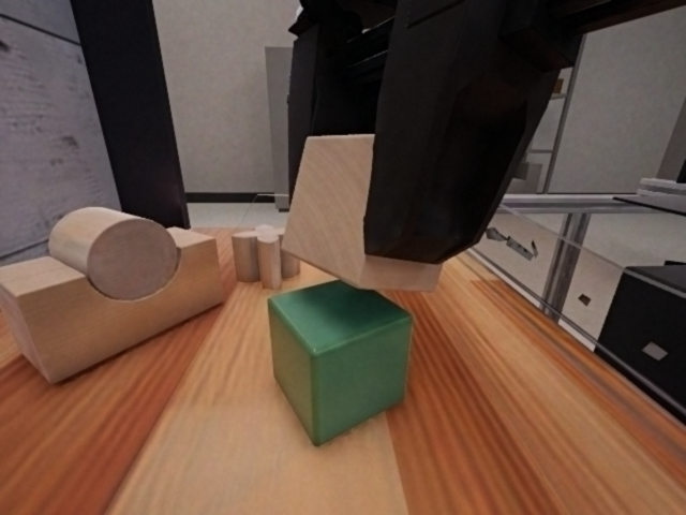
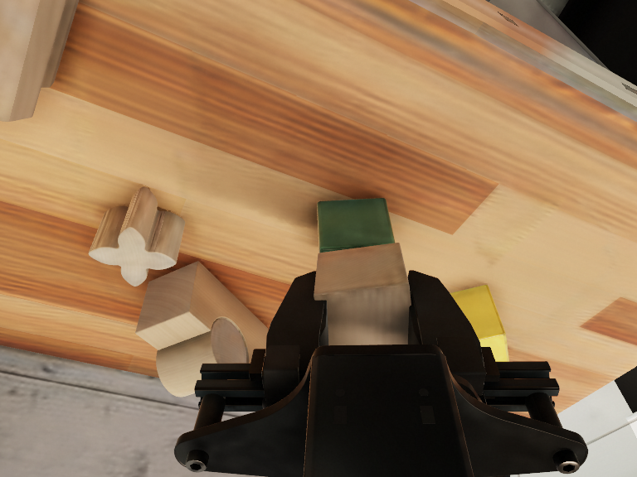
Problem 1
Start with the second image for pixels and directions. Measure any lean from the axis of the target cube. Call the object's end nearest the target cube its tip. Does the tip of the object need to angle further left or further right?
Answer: Further left

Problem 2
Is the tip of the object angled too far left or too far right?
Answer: Too far right

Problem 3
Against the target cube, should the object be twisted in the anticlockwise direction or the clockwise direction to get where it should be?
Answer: clockwise

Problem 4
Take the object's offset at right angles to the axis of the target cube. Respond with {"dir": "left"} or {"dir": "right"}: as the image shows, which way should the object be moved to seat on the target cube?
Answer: {"dir": "left"}

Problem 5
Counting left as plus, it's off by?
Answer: -2 mm

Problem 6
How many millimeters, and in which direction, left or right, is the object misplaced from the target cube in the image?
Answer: 2 mm, right

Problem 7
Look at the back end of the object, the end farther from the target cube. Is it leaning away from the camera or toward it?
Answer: Toward it

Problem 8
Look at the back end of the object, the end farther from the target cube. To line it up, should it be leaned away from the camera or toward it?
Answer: Away

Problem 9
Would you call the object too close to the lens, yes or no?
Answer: Yes

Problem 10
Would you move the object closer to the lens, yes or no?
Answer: No

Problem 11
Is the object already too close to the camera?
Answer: Yes
